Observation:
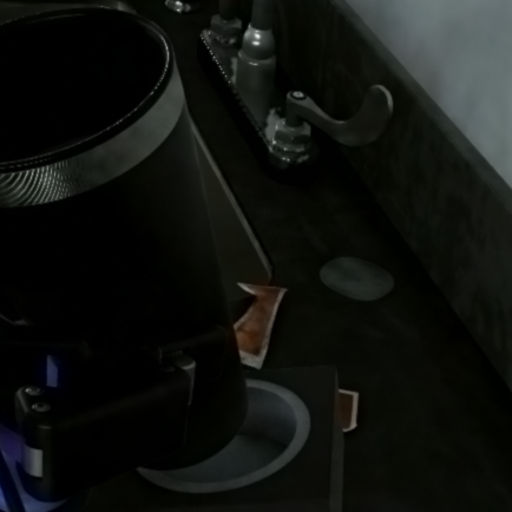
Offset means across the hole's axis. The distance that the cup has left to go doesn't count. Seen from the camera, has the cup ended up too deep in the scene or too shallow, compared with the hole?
Too deep
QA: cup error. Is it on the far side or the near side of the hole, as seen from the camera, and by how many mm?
Far side, 5.7 mm
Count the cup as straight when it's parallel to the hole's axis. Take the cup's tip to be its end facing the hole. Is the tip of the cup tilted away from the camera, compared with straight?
Yes
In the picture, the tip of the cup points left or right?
right
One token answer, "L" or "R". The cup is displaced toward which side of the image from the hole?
L
